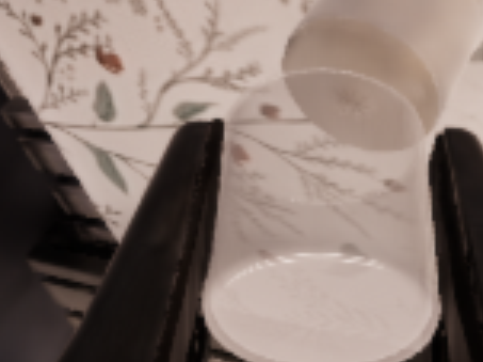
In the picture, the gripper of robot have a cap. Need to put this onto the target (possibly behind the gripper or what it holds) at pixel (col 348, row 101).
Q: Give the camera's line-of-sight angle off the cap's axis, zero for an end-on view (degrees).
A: 48 degrees
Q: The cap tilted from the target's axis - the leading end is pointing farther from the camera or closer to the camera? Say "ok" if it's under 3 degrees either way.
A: Farther
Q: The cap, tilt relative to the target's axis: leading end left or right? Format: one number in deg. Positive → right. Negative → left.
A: -22
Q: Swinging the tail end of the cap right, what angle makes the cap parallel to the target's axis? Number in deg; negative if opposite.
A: -22
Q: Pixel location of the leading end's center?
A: (322, 141)
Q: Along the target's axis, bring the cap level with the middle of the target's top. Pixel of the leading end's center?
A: (346, 102)
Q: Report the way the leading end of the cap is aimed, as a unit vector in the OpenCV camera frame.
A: [0.05, -0.64, 0.77]
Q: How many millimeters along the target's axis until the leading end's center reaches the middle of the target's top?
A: 7.7 mm
